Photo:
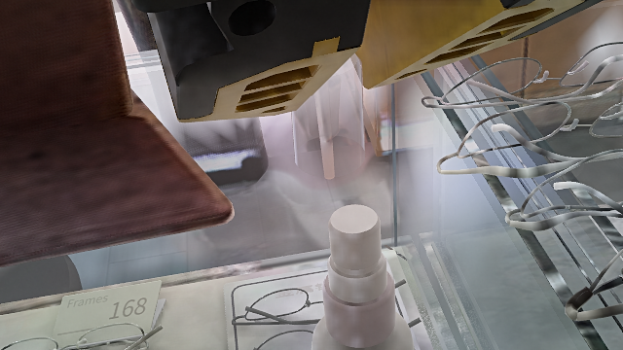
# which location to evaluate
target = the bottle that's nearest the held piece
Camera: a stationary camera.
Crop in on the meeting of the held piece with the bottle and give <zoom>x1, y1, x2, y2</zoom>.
<zoom>200, 20, 460, 280</zoom>
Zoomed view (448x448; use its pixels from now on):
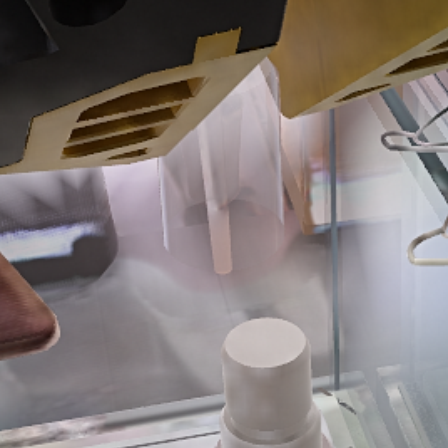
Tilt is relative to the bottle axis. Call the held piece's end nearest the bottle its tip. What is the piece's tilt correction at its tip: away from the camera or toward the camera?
The tip needs 4° toward the camera.
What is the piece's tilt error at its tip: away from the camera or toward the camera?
The tip is off by 4° away from the camera.
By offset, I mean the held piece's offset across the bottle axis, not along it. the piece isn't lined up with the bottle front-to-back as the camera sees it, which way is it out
back, away from the camera
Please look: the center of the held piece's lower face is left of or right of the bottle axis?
Left
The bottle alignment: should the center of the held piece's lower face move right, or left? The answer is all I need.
Right
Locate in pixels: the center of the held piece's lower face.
(223, 233)
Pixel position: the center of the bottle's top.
(265, 342)
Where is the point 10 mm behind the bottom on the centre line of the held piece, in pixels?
(220, 171)
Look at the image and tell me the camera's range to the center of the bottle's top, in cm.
18.1 cm
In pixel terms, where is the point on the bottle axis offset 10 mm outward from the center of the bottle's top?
(261, 284)
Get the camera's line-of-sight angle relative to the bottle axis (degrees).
52
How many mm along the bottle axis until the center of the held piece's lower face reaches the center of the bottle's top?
18.2 mm
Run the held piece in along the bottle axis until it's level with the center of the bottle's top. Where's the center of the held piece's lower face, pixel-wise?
(232, 340)
